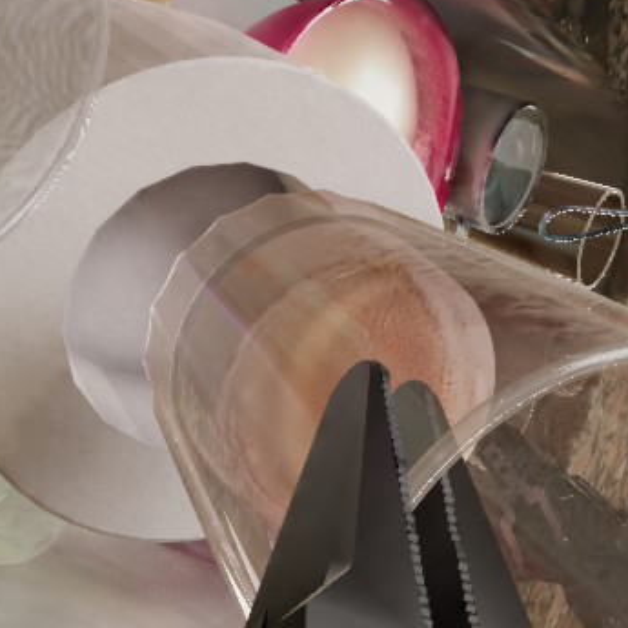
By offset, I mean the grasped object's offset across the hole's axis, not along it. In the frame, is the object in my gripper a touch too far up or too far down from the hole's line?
up
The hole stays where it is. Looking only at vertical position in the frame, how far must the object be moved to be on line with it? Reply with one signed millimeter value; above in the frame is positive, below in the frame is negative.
-10.3 mm
